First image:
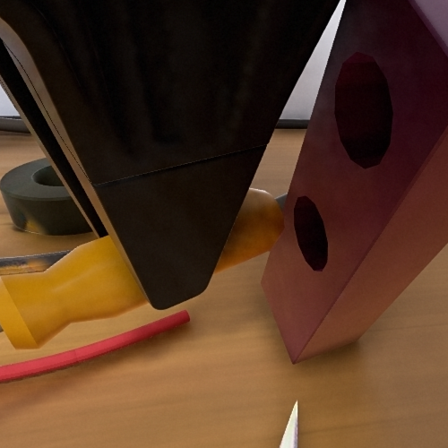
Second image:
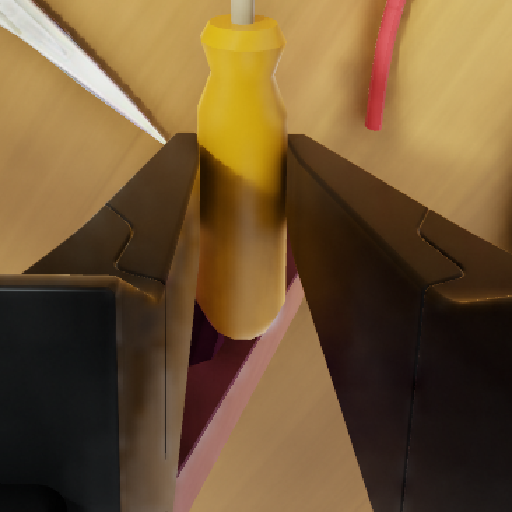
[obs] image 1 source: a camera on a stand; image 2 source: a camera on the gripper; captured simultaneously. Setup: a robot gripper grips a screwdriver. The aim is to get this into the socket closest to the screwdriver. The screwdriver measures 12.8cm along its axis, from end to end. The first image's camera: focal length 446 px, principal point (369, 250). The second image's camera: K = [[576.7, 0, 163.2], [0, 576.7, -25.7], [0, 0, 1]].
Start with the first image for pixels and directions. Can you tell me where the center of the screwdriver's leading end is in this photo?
(273, 212)
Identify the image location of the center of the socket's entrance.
(309, 234)
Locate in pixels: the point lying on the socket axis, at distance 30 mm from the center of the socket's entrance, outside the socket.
(180, 263)
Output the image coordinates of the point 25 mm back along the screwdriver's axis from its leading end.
(179, 249)
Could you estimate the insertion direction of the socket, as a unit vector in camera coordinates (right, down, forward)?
[0.84, -0.23, 0.48]
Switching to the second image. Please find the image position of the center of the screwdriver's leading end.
(238, 319)
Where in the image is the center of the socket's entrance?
(176, 320)
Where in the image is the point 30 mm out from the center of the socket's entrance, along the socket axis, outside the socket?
(212, 186)
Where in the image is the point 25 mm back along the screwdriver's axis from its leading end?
(240, 198)
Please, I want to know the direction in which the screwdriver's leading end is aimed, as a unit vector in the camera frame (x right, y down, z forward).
[0.01, 0.99, 0.17]
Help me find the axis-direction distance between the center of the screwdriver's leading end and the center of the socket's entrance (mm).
4.8
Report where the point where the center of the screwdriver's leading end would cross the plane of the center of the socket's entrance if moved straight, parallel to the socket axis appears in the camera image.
(232, 339)
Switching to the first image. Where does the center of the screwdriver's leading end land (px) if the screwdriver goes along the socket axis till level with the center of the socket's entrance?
(291, 208)
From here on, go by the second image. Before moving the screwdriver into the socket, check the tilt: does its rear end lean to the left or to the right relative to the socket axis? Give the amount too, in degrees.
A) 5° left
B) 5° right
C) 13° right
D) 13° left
D
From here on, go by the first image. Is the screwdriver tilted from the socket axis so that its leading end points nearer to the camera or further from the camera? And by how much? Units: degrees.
9° further
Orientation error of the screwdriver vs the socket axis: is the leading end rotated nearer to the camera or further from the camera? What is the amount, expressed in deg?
9° further
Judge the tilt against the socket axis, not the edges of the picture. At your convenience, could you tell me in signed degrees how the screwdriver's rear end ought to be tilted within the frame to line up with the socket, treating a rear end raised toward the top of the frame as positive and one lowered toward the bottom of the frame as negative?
+10°
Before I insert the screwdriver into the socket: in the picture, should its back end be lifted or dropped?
Lifted
